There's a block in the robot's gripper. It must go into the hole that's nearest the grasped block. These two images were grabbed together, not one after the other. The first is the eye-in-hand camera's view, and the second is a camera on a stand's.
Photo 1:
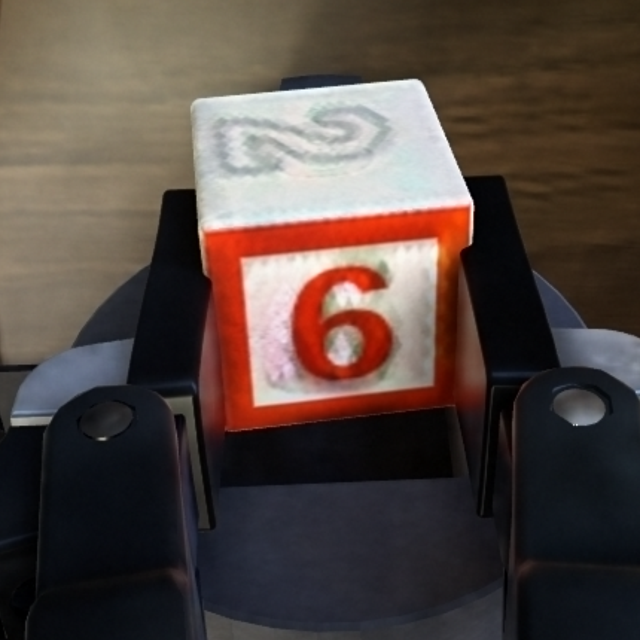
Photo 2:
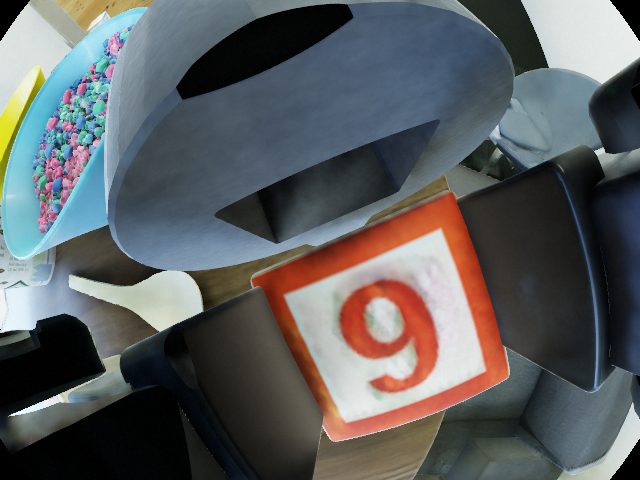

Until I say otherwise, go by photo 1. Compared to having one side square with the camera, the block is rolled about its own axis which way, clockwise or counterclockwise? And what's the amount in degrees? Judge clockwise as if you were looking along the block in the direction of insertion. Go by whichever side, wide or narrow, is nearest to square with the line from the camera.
6 deg counterclockwise
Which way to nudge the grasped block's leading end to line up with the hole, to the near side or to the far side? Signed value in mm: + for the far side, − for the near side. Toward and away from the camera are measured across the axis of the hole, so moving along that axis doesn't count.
0.4
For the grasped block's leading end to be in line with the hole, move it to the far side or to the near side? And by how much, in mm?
0.4 mm to the far side
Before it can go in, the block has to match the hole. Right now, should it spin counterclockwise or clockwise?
clockwise
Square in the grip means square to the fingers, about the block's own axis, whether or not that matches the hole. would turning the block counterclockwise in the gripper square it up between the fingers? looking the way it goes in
no
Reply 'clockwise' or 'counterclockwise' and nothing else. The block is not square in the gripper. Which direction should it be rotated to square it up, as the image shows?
clockwise
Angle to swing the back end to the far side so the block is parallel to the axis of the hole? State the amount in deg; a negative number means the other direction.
-6
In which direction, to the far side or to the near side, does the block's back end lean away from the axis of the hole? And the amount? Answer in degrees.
6 deg to the far side
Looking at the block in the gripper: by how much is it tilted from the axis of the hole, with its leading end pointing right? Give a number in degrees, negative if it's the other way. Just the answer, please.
0
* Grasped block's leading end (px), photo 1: [329, 342]
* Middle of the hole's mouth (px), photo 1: [330, 380]
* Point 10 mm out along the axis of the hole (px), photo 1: [329, 326]
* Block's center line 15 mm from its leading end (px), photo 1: [326, 247]
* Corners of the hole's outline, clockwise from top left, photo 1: [212, 296], [444, 289], [471, 479], [196, 488]
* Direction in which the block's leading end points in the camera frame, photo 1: [0.03, 0.83, 0.56]
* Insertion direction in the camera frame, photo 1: [0.03, 0.77, 0.64]
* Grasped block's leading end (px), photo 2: [352, 234]
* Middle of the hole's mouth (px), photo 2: [335, 198]
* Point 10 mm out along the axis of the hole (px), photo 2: [357, 247]
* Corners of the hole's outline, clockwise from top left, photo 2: [208, 214], [442, 117], [398, 192], [277, 244]
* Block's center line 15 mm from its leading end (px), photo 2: [383, 310]
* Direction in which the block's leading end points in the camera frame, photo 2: [-0.39, -0.92, 0.06]
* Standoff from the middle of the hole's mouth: 7.5 mm
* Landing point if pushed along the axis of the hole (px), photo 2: [335, 197]
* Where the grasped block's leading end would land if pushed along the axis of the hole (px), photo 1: [330, 382]
